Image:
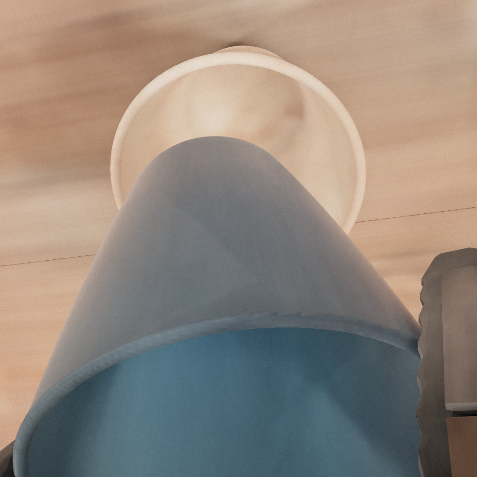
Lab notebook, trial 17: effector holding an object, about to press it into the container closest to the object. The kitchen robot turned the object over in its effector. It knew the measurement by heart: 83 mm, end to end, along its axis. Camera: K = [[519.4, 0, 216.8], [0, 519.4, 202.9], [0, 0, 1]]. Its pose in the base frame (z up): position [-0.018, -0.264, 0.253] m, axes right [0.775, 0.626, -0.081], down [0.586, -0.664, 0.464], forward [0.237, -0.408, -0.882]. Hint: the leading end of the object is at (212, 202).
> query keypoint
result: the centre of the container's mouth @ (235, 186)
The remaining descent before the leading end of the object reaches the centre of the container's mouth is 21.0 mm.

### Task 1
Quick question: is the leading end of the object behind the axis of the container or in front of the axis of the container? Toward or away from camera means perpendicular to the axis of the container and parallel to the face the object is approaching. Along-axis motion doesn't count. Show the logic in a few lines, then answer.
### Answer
Leading end at (212, 202), container at (235, 186)
Gap along the axis ≈ 21.0 mm
Pushed straight in, it lands at (217, 174)
Its miss has a component of 9.0 px toward the viewer
Scale that way ≈ 2.61 px/mm
Offset = 9.0 / 2.61 = 3.4 mm
Final answer: in front
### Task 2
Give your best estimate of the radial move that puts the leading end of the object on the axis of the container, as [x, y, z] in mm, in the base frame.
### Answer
[7.6, 0.6, 0.0]
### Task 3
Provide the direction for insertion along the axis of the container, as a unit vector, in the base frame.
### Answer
[0.00, 0.00, -1.00]
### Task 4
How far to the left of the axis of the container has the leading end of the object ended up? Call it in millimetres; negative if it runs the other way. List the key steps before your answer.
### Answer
Leading end at (212, 202), container at (235, 186)
Gap along the axis ≈ 21.0 mm
Pushed straight in, it lands at (217, 174)
Its miss has a component of 19.7 px to the left
Scale that way ≈ 2.89 px/mm
Offset = 19.7 / 2.89 = 6.8 mm
Final answer: 6.8
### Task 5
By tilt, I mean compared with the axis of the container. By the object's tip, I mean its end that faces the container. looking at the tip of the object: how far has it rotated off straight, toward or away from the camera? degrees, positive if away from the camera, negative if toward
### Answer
-7°
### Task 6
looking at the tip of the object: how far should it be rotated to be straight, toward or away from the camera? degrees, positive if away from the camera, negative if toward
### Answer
+7°
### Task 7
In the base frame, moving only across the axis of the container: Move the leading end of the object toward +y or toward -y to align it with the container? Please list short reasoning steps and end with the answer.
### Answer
Move to the right ≈ 6.8 mm, along [0.85, 0.52, 0.00]
Move away from the viewer ≈ 3.5 mm, along [0.52, -0.85, 0.00]
y: 6.8 × 0.52 + 3.5 × -0.85 = 0.6 mm
Final answer: +y
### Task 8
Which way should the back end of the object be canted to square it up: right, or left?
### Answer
It should be canted left.
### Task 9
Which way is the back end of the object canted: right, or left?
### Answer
It's canted right.
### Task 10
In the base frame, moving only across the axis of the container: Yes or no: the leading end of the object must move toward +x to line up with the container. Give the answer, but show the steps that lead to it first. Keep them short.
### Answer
Move to the right ≈ 6.8 mm, along [0.85, 0.52, 0.00]
Move away from the viewer ≈ 3.5 mm, along [0.52, -0.85, 0.00]
x: 6.8 × 0.85 + 3.5 × 0.52 = 7.6 mm
Final answer: yes
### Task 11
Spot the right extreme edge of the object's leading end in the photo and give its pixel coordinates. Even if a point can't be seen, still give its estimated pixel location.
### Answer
(287, 205)
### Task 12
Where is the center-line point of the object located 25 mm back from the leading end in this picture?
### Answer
(219, 257)
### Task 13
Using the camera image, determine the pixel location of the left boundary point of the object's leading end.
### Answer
(133, 198)
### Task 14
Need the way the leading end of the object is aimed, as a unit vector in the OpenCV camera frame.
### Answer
[-0.09, -0.59, 0.80]
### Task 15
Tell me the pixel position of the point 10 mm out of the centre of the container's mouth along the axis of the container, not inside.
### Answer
(234, 199)
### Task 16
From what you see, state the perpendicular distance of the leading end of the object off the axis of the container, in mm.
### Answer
7.6 mm
